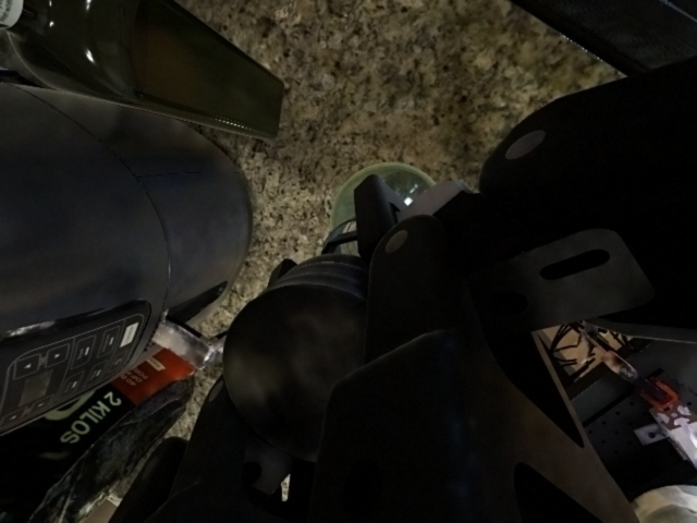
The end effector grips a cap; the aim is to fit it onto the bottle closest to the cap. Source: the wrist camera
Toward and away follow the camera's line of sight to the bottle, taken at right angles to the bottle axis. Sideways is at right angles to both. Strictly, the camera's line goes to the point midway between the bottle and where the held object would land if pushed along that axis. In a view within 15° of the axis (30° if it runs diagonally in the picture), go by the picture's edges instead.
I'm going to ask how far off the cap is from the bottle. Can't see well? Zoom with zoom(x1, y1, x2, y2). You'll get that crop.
zoom(220, 150, 470, 400)
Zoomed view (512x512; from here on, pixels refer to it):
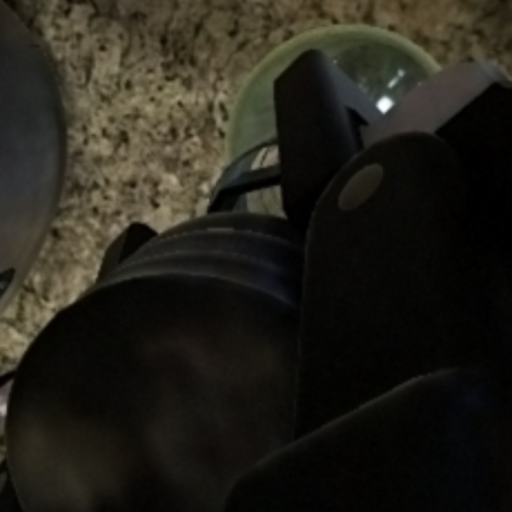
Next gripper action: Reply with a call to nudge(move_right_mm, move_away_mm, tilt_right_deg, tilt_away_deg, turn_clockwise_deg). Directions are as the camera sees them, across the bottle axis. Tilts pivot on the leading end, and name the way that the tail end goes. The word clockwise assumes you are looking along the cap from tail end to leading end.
nudge(-3.8, 2.2, -1, -1, 0)
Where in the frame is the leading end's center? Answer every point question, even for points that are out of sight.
[250, 359]
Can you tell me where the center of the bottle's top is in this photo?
[271, 257]
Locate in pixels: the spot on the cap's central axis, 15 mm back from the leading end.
[204, 453]
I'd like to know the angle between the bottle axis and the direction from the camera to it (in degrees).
21°
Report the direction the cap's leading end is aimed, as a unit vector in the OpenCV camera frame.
[0.20, -0.27, 0.94]
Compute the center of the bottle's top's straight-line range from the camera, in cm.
9.3 cm
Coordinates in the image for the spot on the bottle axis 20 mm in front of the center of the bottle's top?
[237, 308]
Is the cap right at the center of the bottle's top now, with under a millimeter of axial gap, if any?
no
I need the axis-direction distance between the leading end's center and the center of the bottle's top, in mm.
32.5 mm
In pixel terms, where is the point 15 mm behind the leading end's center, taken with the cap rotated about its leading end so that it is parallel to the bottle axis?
[204, 449]
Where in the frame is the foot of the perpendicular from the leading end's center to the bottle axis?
[205, 356]
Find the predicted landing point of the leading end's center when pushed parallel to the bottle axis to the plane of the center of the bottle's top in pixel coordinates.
[301, 258]
